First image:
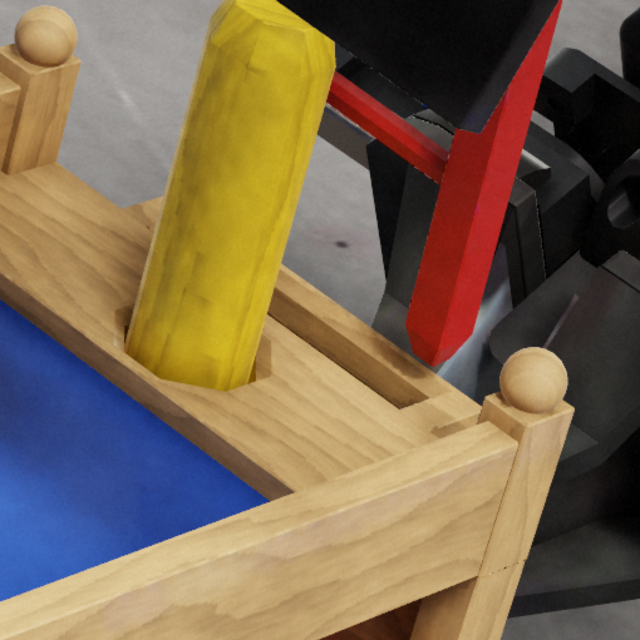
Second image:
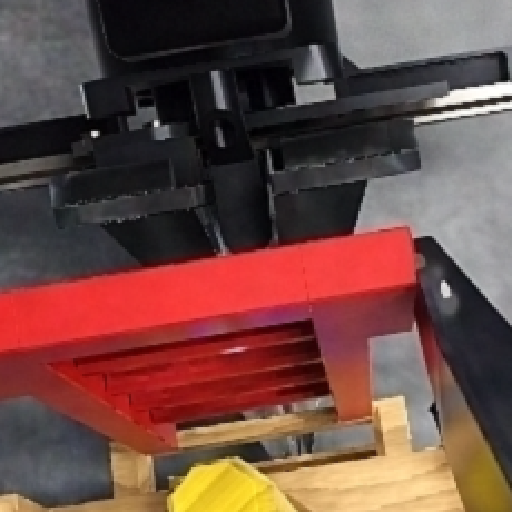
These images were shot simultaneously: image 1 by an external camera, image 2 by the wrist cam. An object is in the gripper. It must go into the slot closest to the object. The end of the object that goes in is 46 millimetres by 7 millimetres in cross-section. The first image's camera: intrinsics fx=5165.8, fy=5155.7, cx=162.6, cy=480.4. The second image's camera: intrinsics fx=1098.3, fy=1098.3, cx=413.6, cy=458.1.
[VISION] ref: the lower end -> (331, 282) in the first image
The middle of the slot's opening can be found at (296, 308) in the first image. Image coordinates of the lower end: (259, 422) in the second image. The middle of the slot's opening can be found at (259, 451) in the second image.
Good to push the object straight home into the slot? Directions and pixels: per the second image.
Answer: No. Tilt the object's top 4 degrees to the left and 6 degrees toward the top of the picture, pivoting on its lower end. Move the object 5.1 mm toward the bottom of the picture. Then guide it straight in.
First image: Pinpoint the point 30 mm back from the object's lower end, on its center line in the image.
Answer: (374, 111)
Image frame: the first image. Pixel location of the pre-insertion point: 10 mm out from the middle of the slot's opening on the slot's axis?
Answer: (312, 248)
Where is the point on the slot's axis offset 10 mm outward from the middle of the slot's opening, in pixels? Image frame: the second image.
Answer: (251, 439)
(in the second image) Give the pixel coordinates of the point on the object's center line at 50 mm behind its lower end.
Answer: (224, 378)
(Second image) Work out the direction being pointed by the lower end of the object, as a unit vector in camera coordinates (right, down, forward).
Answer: [-0.03, 0.11, 0.99]
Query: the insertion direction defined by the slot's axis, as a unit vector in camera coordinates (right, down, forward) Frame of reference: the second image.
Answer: [0.03, 0.21, 0.98]
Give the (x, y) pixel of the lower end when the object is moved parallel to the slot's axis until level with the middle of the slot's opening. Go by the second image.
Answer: (262, 426)
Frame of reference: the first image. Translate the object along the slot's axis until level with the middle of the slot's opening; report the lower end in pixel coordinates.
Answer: (325, 304)
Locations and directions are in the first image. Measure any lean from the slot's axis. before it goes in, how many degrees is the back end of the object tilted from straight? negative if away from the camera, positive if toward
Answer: +7°
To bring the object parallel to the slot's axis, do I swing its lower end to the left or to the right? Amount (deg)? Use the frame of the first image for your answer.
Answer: Left, 2 degrees
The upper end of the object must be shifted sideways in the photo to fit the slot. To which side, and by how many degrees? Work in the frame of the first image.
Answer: Right, 2°
